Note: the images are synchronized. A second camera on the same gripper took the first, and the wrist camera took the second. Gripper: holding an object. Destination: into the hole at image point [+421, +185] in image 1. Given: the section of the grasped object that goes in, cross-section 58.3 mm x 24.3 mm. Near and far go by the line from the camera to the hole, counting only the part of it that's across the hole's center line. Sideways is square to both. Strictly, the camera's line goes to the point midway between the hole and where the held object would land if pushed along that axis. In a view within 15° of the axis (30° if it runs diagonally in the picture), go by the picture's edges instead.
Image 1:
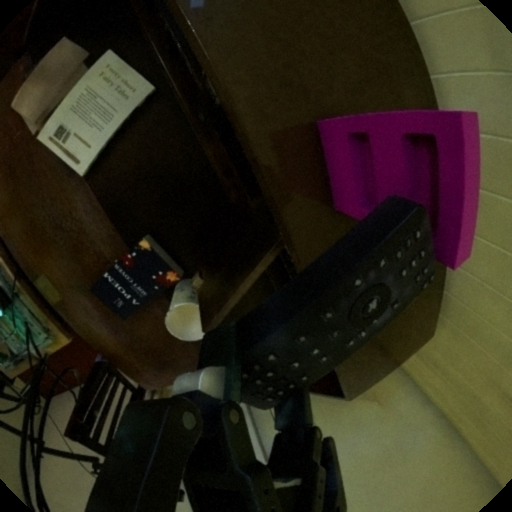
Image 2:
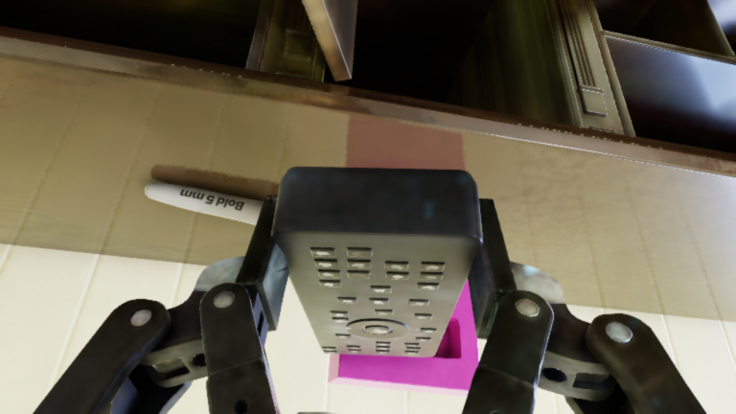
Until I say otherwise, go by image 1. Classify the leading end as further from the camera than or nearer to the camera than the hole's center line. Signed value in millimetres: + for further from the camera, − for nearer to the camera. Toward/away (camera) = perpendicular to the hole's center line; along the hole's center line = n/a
9.1
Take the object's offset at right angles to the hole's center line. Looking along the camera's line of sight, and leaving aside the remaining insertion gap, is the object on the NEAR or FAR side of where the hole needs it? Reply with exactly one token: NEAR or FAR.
FAR
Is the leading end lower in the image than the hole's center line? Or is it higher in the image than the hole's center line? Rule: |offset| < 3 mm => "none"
lower
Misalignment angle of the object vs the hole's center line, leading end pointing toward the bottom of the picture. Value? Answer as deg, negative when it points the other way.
-15.6
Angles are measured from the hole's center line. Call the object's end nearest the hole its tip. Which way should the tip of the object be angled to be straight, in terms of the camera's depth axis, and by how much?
Away from the camera, 13.6°
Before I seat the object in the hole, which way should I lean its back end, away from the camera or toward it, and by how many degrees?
Toward the camera, by 13.6 degrees.
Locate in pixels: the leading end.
(419, 235)
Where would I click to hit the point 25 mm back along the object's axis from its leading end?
(391, 264)
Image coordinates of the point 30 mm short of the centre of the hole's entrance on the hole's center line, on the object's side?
(387, 199)
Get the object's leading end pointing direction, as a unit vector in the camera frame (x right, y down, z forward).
[0.77, -0.63, -0.08]
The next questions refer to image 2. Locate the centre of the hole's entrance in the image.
(414, 332)
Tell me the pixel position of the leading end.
(378, 334)
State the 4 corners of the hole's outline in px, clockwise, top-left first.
(366, 303), (459, 317), (461, 360), (364, 348)
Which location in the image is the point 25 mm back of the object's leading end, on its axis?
(378, 320)
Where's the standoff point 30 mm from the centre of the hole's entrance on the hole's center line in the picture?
(438, 318)
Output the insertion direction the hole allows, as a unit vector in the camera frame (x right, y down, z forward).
[-0.33, 0.45, 0.83]
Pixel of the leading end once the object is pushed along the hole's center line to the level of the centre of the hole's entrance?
(372, 338)
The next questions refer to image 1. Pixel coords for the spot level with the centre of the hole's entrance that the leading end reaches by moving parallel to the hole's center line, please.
(429, 229)
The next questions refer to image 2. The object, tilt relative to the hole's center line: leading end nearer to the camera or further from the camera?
further
